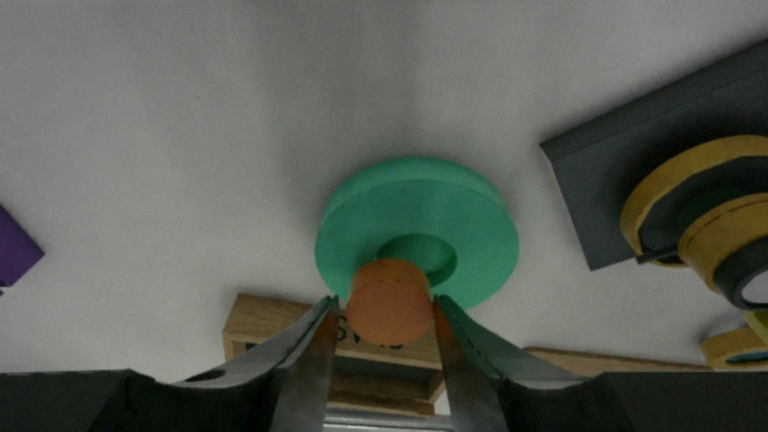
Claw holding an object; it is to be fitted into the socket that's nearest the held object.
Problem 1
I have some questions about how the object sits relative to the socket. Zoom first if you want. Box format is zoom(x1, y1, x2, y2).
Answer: zoom(320, 160, 560, 400)
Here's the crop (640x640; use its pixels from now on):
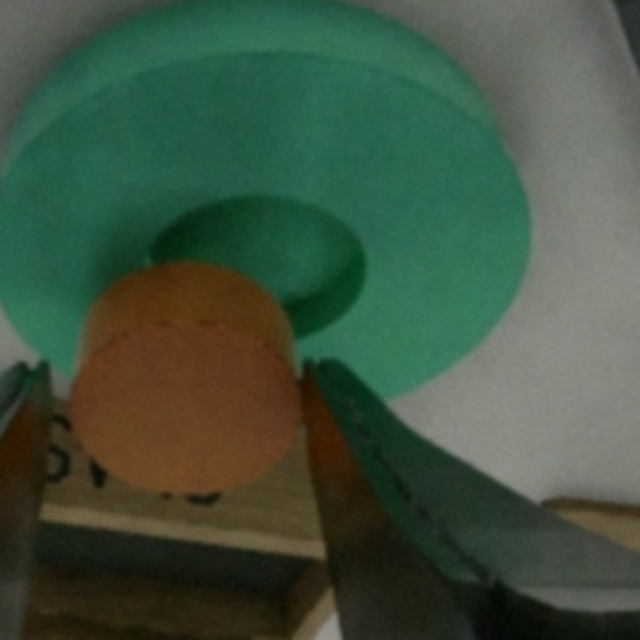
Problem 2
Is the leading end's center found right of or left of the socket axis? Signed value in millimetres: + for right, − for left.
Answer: -12
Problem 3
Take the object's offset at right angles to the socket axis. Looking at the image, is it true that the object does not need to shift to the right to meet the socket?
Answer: No
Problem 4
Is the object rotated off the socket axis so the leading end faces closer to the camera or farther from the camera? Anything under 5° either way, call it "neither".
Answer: farther
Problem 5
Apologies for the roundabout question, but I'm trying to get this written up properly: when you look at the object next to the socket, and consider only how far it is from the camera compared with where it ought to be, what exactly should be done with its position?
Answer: Move it closer to the camera
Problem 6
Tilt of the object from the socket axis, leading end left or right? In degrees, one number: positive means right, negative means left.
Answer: -1
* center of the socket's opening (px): (254, 276)
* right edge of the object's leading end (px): (294, 345)
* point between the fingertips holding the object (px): (184, 341)
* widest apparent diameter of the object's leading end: 215 px
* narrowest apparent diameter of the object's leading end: 166 px
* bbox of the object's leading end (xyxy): [79, 260, 293, 427]
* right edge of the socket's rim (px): (366, 274)
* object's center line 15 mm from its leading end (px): (186, 414)
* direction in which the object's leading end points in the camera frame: [0.01, -0.48, 0.88]
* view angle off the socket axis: 48°
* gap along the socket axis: 8 mm
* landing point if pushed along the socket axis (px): (186, 310)
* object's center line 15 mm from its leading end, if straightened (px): (185, 426)
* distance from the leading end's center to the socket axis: 14 mm
